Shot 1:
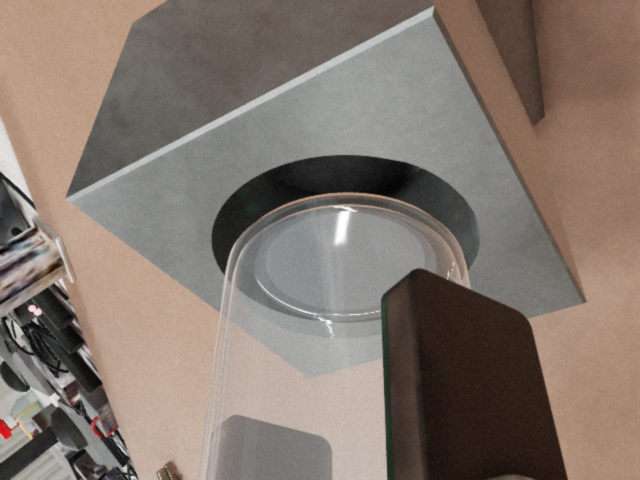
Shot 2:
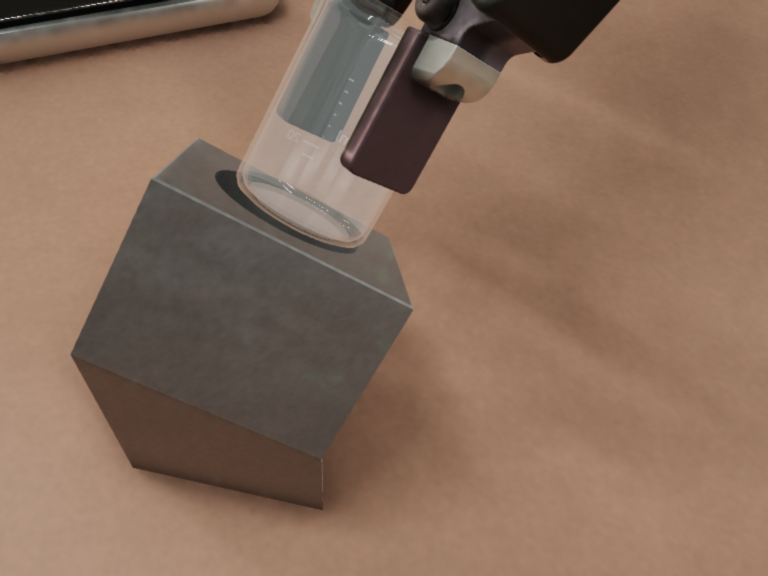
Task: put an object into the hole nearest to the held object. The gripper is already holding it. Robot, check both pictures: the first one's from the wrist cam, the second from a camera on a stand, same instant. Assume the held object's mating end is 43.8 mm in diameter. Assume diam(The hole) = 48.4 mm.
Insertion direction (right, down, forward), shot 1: [0.02, -0.77, 0.63]
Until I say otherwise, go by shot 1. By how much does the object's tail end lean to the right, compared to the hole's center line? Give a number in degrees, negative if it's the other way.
1
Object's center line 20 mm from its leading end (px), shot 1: (347,359)
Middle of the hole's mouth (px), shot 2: (289,210)
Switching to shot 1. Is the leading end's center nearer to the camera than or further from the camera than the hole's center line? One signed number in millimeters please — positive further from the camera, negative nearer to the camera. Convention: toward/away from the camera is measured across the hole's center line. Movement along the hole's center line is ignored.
3.2
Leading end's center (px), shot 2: (297,215)
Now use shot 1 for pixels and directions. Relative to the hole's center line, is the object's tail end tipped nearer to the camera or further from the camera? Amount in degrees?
0°
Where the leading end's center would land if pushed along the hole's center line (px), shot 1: (344,262)
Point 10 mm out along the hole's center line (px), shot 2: (304,182)
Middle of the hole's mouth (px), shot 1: (344,252)
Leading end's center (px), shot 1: (344,263)
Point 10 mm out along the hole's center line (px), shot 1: (345,297)
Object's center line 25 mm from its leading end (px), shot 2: (336,142)
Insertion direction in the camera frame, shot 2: [-0.49, 0.83, 0.27]
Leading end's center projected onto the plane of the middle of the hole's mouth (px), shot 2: (296,216)
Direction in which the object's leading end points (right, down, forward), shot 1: [0.00, -0.77, 0.64]
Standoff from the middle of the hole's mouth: 0.3 mm
